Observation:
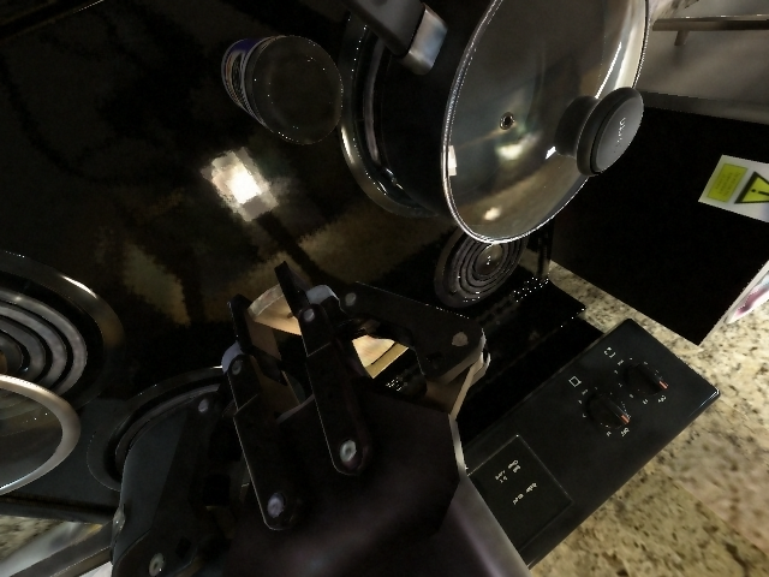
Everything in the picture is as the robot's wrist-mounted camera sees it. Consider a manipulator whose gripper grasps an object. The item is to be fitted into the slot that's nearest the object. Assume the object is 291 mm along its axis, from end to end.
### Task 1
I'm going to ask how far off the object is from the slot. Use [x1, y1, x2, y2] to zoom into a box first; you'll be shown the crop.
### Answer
[290, 290, 420, 420]
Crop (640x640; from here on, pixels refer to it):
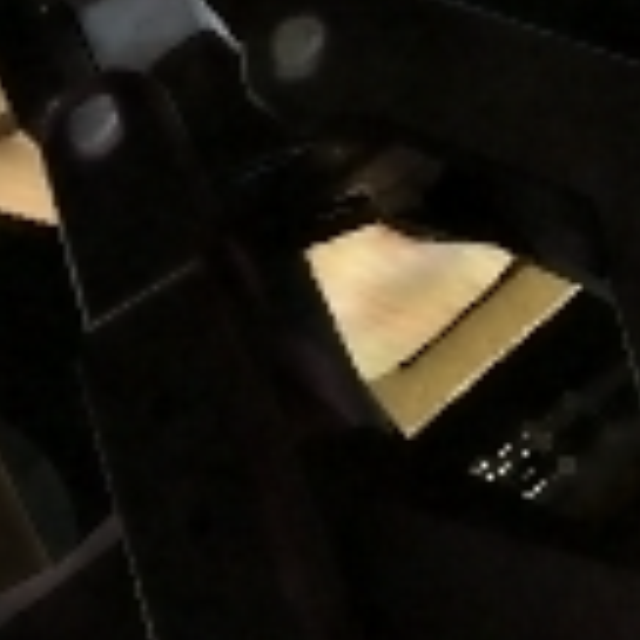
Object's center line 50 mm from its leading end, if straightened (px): [441, 291]
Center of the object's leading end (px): [450, 312]

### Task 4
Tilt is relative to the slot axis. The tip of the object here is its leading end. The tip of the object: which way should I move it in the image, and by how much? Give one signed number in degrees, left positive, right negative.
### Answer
9°
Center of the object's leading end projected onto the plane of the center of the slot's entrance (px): [451, 314]

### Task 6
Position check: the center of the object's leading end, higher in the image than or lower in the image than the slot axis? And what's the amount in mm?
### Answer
Lower, 4.9 mm

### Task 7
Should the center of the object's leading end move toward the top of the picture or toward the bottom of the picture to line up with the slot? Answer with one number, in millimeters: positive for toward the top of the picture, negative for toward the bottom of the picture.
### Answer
4.9

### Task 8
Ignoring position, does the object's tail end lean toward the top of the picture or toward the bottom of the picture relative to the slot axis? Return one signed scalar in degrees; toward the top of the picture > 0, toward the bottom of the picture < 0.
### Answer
0
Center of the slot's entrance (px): [460, 297]
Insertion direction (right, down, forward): [0.03, 0.30, 0.95]
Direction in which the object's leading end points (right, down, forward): [0.20, 0.29, 0.94]

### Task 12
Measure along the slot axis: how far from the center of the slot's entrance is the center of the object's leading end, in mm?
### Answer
Hard to tell when looking along the axis: roughly 0 to 39 mm. A look from the side would settle it.
